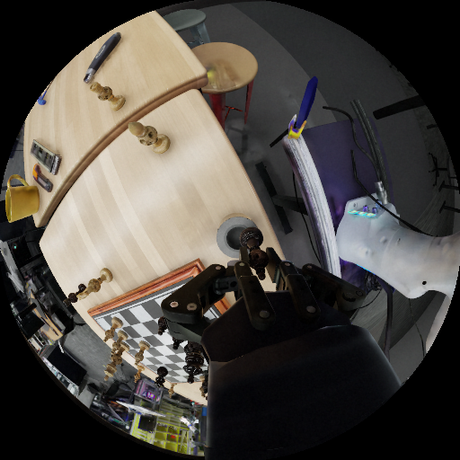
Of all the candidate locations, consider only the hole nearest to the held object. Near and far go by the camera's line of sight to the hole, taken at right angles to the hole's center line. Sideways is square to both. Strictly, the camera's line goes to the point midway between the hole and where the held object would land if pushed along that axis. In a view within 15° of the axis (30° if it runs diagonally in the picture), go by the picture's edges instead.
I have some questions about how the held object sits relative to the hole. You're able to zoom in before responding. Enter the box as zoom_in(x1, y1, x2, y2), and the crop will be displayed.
zoom_in(200, 180, 310, 290)
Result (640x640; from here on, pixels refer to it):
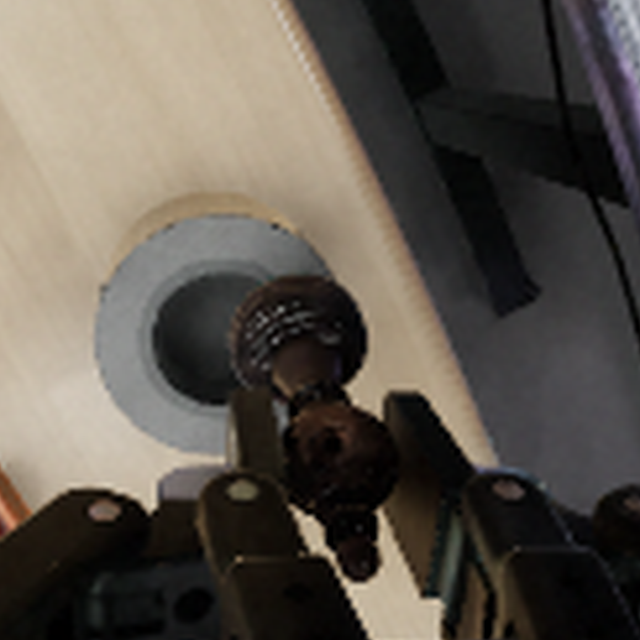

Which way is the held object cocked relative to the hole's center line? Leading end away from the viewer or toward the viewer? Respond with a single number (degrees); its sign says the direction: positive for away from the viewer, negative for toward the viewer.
-16

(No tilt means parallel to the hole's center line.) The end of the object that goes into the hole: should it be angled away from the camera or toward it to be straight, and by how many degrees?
Away from the camera, 16°
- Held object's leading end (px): (295, 328)
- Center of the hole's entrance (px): (222, 340)
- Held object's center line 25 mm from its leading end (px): (315, 400)
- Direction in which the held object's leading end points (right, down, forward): [-0.05, -0.51, 0.86]

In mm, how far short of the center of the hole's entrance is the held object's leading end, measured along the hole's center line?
Hard to tell from this far: roughly 0 to 16 mm. A closer look would settle it.
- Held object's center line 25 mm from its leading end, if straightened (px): (315, 367)
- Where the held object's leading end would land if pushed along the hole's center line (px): (290, 320)
